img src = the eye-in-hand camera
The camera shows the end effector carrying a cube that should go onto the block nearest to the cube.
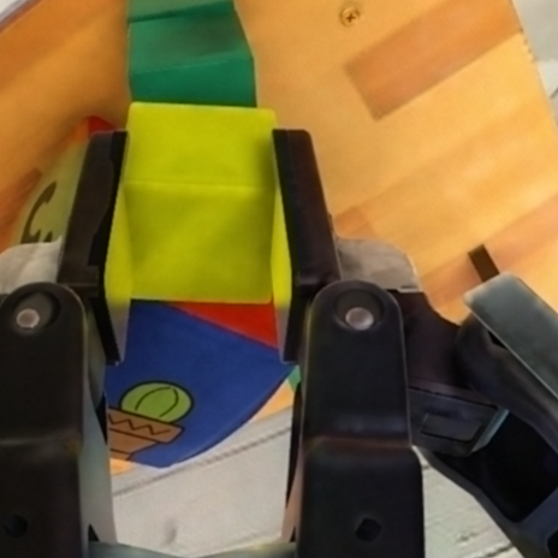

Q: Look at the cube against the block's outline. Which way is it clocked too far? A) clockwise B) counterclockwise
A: A
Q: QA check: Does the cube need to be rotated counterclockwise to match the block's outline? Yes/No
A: Yes
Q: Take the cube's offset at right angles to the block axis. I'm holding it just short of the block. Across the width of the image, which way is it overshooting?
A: To the left.
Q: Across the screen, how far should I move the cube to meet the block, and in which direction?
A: 0.8 mm to the right
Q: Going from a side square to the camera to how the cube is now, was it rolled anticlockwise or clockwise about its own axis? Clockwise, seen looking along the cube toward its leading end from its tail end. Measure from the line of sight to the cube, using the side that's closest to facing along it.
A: clockwise
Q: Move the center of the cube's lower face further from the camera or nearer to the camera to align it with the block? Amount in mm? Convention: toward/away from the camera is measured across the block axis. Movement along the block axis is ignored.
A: 0.5 mm further
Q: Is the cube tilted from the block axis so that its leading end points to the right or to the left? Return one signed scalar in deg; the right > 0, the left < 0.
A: 5
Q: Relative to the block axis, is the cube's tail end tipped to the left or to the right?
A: left
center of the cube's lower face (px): (199, 162)
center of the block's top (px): (197, 119)
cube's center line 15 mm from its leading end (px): (198, 207)
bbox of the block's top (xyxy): [125, 56, 261, 176]
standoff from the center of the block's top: 18.2 mm
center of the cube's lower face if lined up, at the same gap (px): (203, 163)
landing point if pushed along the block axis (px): (193, 118)
